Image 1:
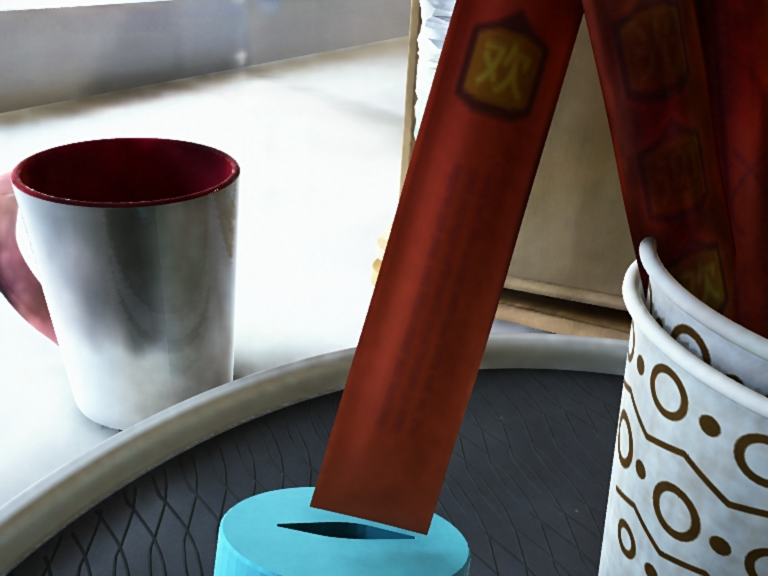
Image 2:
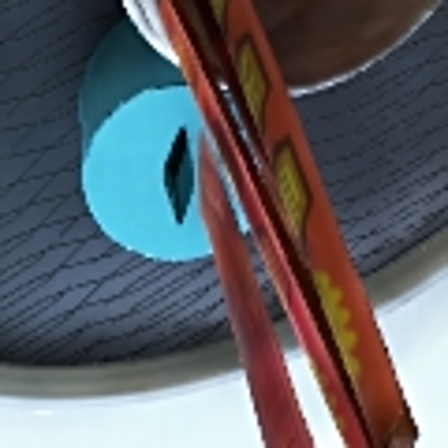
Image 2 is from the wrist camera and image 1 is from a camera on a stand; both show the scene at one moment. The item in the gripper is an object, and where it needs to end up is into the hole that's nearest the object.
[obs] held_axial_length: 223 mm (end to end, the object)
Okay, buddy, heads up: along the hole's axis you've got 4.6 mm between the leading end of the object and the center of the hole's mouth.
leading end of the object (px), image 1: [368, 520]
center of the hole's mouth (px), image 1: [346, 530]
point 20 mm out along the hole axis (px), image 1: [358, 439]
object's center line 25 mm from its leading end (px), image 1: [402, 407]
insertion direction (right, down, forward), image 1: [-0.13, 0.99, 0.04]
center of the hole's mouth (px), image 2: [178, 176]
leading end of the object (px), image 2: [199, 170]
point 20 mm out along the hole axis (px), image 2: [183, 209]
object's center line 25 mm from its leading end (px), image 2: [208, 199]
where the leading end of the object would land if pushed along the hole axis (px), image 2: [198, 163]
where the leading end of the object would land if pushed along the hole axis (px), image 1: [366, 542]
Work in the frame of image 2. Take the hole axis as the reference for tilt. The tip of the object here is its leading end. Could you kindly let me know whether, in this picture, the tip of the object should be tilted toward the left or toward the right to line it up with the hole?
The tip should be tilted toward the right.
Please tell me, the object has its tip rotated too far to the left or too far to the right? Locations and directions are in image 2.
Too far to the left.
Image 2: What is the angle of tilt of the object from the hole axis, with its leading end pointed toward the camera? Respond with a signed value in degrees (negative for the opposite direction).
-9
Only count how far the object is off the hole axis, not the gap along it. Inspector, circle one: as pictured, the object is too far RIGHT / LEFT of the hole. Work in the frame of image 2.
Right
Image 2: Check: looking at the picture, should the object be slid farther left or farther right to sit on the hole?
Farther left
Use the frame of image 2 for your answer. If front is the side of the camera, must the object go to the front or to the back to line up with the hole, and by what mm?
To the back, 3.0 mm.
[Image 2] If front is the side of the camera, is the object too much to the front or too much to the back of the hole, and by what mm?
Too much to the front, 3.0 mm.
